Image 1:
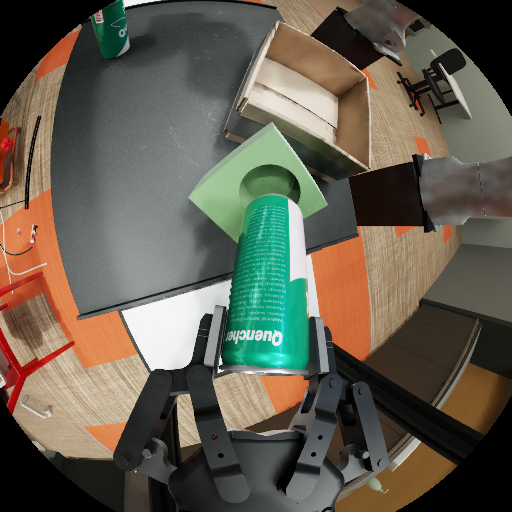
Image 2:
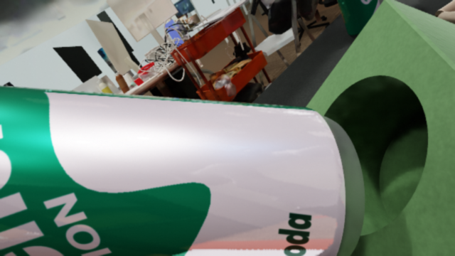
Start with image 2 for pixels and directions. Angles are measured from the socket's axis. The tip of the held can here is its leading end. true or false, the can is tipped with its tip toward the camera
true

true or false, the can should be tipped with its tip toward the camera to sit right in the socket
false

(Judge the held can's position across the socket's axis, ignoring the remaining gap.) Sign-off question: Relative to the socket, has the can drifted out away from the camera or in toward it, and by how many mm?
In toward the camera, 4.0 mm

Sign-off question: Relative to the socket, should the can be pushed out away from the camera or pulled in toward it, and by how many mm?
Out away from the camera, 4.0 mm

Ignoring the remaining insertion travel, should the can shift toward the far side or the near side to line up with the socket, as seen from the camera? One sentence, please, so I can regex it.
It should shift toward the far side.

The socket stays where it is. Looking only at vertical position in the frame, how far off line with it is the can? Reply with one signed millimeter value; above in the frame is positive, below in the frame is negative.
-14.3 mm

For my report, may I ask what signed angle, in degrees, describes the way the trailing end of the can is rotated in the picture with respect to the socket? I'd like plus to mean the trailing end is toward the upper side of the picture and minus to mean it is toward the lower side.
-12°

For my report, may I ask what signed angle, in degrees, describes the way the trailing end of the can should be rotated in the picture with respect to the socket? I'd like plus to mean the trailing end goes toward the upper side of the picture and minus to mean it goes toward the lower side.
+12°

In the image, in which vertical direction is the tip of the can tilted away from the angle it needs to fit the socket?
Up
